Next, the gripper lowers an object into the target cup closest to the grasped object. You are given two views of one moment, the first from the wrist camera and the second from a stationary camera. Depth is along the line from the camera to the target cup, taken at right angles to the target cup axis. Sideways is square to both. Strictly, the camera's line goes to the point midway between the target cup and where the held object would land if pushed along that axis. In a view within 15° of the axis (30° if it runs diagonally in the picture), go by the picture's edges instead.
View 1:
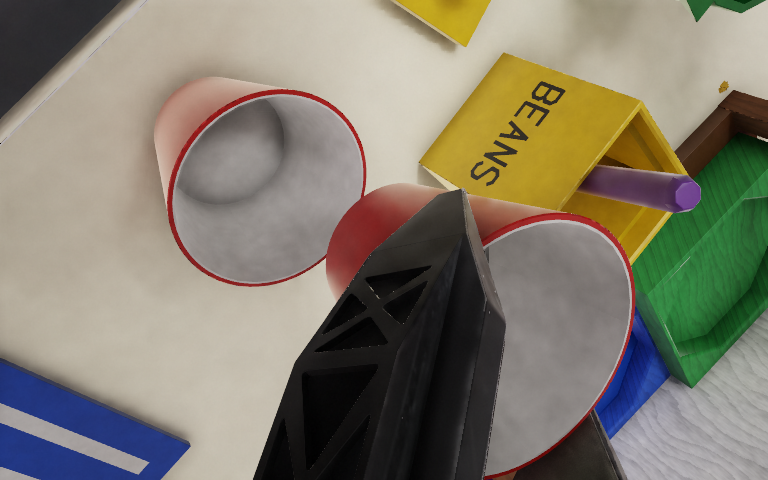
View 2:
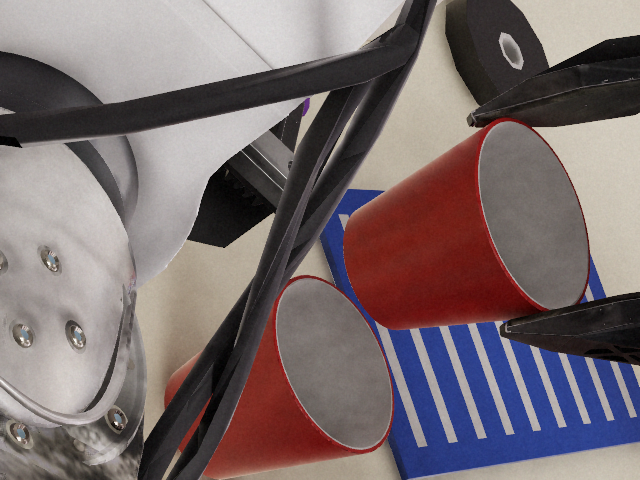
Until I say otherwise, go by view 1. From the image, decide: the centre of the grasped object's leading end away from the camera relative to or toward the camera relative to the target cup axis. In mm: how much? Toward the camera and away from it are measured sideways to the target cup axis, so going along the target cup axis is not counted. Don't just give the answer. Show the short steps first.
View 1: leading end at (392, 253), target cup at (274, 194)
View 2: leading end at (381, 268), target cup at (335, 362)
Let g be the gap along the axis, d the offset away from view 1's camera, and s the offset downward in view 1
s ≈ -8.8 mm
In view 1 it looks 29.6 mm out along the axis: 0.53 g + 0.84 d + 0.04 s = 29.6
In view 2 it looks 22.2 mm out along the axis: 0.85 g + 0.1 d + 0.52 s = 22.2
Solving: g = 29.5 mm, d = 17.0 mm
Answer: Away, 17.0 mm
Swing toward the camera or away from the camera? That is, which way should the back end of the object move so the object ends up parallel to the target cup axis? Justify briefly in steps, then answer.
Leading end at (392, 253)
50 mm back along its center line: (524, 355)
If it were straight, that would be at (532, 372)
The difference has a component of 16.4 px toward the camera
At about 3.12 px/mm, that's 16.4 / 3.12 = 5.3 mm
Its back end leans asin(5.3 / 50) = 6° that way, so its leading end points away from the camera
Answer: Away
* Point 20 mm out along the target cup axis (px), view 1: (307, 226)
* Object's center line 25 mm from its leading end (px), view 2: (456, 242)
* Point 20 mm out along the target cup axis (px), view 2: (391, 337)
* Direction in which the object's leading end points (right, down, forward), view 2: [-0.78, 0.28, 0.56]
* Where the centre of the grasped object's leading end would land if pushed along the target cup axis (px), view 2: (299, 308)
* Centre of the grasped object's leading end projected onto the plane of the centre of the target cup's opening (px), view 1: (336, 205)
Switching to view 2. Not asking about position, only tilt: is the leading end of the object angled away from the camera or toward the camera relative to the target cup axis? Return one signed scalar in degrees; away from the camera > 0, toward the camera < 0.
3
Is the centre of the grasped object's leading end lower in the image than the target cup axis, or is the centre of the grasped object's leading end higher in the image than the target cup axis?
Higher
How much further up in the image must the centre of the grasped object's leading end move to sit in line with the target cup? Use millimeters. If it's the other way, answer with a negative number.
-18.3
